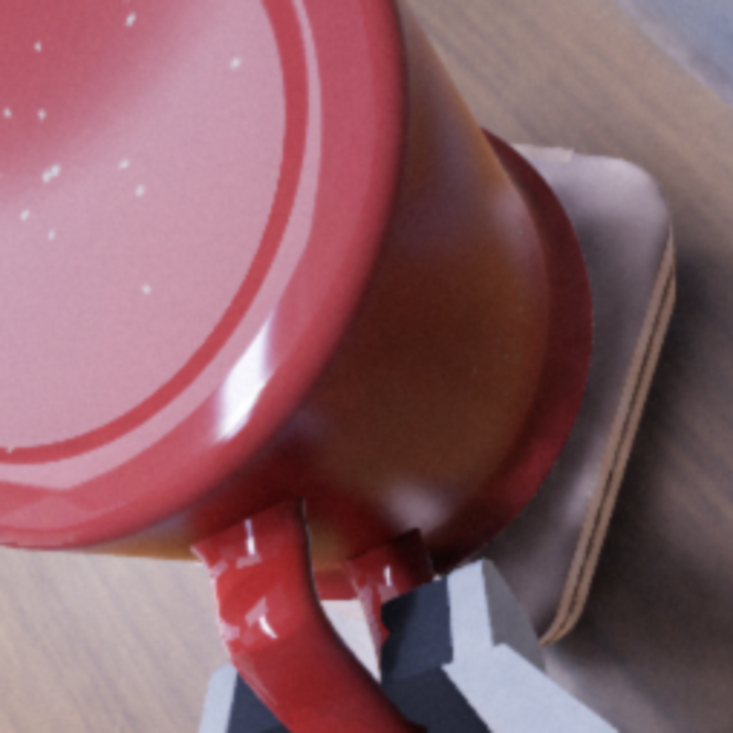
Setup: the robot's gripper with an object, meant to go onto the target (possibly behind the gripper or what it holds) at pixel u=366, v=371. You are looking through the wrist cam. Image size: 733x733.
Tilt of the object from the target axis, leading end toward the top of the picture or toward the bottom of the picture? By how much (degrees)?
0°
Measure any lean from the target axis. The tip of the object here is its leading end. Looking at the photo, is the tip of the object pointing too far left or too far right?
It's pointing too far right.
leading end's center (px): (337, 353)
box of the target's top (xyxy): [136, 138, 652, 646]
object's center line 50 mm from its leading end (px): (191, 265)
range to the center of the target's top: 18.6 cm
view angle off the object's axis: 28°
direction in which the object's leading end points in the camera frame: [0.43, 0.06, 0.90]
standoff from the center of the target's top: 1.53 cm
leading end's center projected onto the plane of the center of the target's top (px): (364, 372)
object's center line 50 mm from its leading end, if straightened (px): (204, 265)
